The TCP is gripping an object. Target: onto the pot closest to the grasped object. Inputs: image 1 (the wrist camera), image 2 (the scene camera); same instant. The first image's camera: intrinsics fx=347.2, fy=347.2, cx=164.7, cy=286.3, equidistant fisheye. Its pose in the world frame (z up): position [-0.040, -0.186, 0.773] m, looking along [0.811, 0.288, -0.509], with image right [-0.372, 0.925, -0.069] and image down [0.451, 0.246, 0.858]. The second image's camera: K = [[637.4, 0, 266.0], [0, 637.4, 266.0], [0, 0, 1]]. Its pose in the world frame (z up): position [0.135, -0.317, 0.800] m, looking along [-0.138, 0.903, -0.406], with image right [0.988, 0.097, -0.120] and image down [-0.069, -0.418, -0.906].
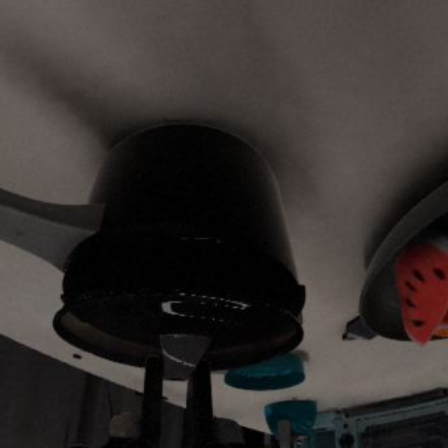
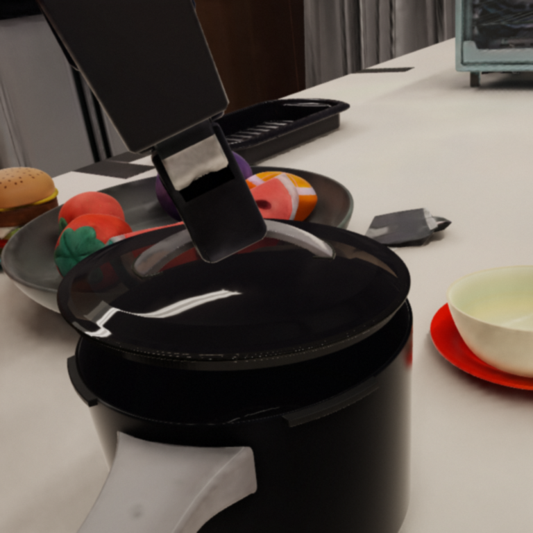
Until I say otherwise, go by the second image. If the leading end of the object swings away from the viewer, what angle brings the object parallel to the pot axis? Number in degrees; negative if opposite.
2

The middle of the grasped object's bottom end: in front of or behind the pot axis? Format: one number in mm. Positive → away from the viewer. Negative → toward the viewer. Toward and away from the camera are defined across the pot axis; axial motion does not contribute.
-0.6

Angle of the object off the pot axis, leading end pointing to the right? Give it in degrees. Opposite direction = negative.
-5

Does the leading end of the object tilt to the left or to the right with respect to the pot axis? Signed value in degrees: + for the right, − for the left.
-5

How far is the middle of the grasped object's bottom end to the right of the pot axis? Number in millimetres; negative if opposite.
-0.3

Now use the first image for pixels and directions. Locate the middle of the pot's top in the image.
(180, 309)

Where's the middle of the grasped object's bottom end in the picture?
(177, 333)

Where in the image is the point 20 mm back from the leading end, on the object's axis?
(175, 376)

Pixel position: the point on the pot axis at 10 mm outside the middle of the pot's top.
(179, 328)

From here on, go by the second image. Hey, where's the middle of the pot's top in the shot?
(241, 317)

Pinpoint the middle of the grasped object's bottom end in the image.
(235, 284)

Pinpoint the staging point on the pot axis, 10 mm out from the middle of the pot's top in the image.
(237, 291)

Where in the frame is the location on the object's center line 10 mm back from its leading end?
(234, 256)

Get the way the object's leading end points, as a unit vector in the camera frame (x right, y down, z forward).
[0.03, 0.93, 0.38]

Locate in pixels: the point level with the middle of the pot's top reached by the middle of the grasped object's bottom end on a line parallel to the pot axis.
(241, 318)

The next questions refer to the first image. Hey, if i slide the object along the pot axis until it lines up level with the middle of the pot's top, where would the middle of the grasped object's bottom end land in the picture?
(179, 308)
